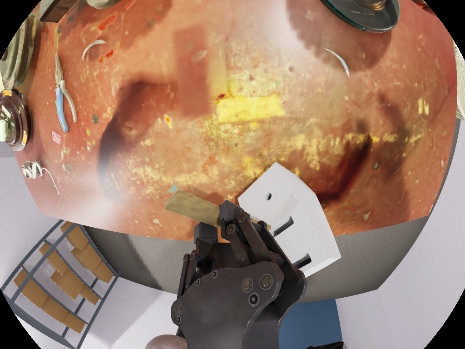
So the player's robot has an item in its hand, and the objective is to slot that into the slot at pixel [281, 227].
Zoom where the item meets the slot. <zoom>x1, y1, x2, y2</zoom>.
<zoom>180, 170, 310, 300</zoom>
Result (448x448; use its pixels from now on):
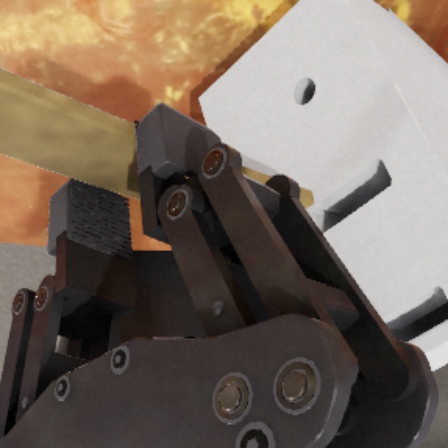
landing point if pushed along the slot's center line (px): (312, 218)

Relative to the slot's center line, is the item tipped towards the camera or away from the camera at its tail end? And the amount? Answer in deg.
0°

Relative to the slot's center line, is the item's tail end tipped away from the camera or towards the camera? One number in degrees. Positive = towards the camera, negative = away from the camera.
0
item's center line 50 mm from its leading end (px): (148, 168)

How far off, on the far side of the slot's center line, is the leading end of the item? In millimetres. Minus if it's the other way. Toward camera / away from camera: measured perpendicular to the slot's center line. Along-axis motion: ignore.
11.7

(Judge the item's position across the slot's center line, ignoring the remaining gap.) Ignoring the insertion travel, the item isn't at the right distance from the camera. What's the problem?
It's too far from the camera.

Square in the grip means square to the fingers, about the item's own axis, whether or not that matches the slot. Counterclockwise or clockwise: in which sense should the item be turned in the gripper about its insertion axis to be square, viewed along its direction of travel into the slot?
Counterclockwise

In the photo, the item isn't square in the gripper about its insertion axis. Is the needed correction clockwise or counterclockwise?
Counterclockwise
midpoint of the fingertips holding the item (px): (131, 154)

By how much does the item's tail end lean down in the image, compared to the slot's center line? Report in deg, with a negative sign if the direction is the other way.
-3
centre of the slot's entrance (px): (350, 196)
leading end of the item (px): (284, 212)

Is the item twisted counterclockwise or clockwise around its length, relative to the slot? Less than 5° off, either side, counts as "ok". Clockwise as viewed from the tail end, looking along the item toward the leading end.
clockwise

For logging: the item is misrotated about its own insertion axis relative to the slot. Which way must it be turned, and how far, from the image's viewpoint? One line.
counterclockwise 9 degrees
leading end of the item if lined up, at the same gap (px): (323, 189)
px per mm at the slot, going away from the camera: 2.8
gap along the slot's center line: 13.1 mm
